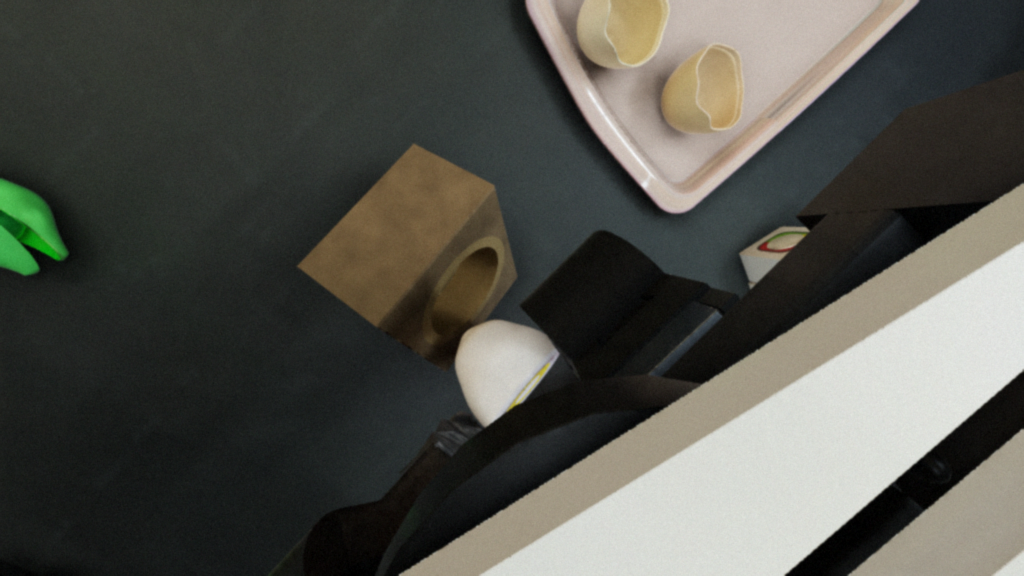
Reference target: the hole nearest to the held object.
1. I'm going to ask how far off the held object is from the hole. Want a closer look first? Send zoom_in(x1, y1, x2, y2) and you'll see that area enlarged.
zoom_in(320, 210, 590, 480)
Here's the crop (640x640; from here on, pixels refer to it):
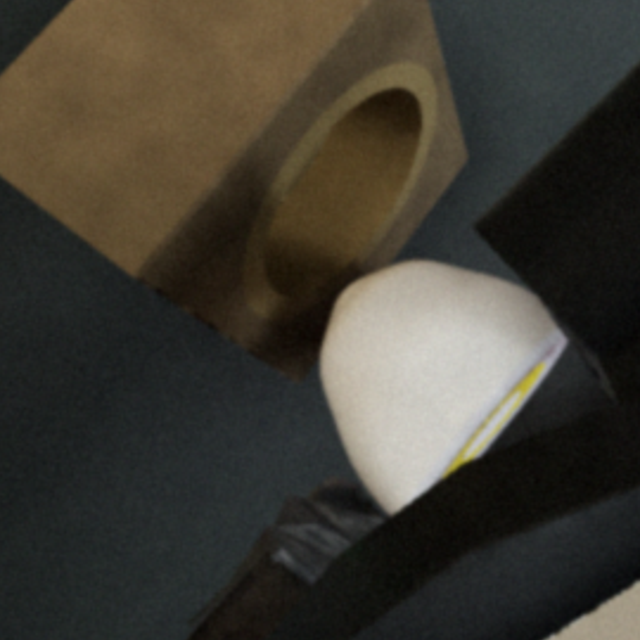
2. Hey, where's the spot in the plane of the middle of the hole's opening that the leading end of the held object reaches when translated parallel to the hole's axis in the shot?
(301, 261)
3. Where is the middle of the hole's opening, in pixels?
(349, 194)
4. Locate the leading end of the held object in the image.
(345, 291)
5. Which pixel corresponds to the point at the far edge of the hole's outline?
(382, 222)
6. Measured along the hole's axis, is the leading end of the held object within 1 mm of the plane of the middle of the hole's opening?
no
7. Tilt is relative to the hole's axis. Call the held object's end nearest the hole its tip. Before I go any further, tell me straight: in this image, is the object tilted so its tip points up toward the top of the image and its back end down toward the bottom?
Yes
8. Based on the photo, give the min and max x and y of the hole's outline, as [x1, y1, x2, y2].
[264, 87, 421, 296]
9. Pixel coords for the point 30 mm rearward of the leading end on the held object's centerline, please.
(485, 418)
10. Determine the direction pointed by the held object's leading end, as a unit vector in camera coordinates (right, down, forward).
[-0.74, -0.61, 0.28]
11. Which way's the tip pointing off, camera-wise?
Toward the camera.
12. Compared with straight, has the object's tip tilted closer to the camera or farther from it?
Closer to the camera.
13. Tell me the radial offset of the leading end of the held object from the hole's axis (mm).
13.5 mm
